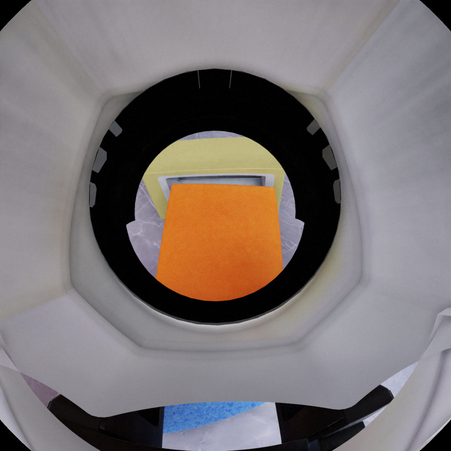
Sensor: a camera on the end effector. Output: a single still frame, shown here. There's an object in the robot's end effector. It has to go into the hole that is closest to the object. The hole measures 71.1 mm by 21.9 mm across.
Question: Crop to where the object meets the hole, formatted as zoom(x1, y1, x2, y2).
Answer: zoom(140, 140, 320, 320)
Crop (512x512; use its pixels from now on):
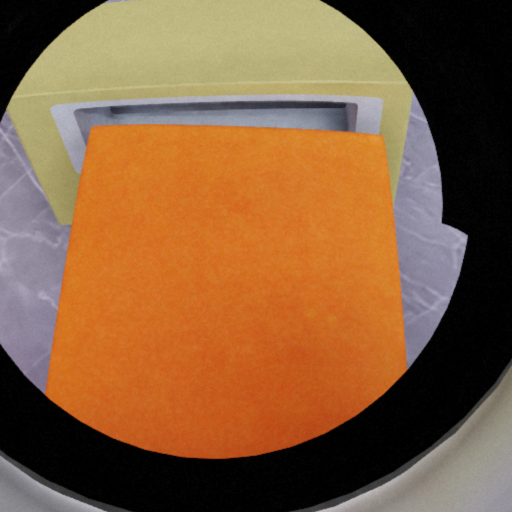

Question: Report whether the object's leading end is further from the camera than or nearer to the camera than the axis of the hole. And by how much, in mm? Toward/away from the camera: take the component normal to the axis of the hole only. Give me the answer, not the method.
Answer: 0.7 mm nearer

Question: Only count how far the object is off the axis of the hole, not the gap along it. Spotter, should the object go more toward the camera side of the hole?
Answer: No

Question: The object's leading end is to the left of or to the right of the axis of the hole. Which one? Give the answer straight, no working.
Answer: right

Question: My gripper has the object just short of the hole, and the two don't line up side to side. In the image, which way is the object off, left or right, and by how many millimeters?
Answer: Right, 6.0 mm

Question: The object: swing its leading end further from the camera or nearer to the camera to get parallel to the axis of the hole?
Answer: further

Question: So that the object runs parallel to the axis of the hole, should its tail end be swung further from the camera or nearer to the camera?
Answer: nearer

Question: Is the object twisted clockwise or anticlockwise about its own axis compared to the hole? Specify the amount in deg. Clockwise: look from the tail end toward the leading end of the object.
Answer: 6° clockwise

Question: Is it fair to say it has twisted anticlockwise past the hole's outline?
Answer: No

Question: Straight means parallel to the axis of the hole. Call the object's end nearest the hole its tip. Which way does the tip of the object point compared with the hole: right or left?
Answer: Left

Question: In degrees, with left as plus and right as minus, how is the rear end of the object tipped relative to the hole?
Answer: -2°
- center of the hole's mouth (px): (214, 135)
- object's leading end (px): (237, 149)
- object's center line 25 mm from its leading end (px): (233, 237)
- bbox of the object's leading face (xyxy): [92, 119, 384, 179]
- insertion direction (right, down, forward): [0.06, -0.79, 0.60]
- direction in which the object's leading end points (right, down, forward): [0.03, -0.87, 0.49]
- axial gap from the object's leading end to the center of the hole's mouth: 5.1 mm
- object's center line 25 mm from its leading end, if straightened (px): (230, 228)
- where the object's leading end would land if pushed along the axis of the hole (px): (238, 135)
